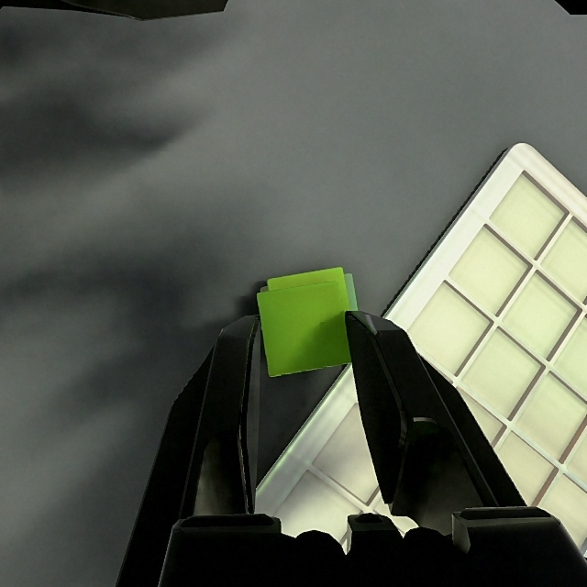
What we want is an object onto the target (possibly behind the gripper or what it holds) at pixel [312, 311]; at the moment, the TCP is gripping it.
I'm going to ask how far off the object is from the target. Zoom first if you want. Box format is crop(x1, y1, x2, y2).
crop(160, 210, 370, 420)
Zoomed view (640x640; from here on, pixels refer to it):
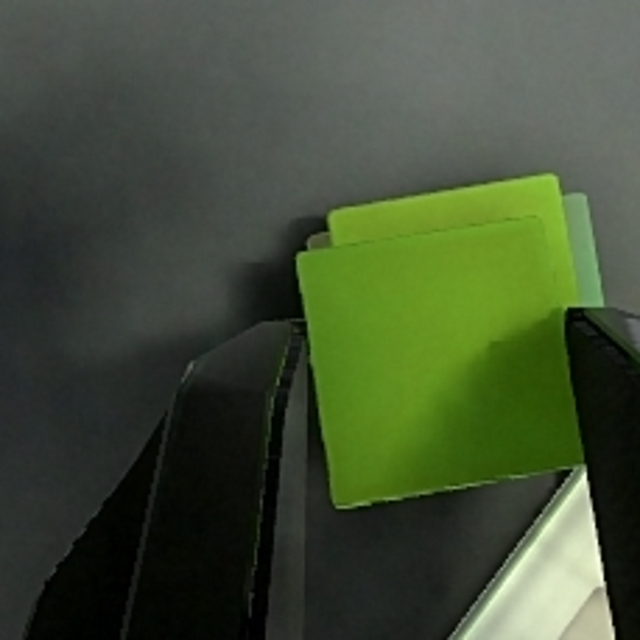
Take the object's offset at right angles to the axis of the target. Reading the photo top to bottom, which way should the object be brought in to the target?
Toward the top
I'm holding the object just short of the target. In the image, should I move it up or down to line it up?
up
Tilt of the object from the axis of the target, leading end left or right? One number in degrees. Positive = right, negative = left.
6
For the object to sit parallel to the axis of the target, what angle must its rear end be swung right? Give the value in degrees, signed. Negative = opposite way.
6
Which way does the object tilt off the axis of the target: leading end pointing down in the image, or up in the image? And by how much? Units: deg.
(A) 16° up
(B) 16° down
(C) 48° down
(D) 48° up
B
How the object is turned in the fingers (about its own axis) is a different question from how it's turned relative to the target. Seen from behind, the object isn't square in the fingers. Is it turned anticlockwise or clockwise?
anticlockwise
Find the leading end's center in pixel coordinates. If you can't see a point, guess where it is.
(440,360)
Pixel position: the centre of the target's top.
(465,308)
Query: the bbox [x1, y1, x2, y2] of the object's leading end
[296, 224, 591, 510]
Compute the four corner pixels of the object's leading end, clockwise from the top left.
(296,261), (536,224), (591,465), (334,510)
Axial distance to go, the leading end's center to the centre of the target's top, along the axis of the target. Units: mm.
Unclear from nearly end-on: roughly 5 to 18 mm. A look from the side would help.
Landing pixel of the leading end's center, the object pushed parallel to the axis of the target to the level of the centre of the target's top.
(429,357)
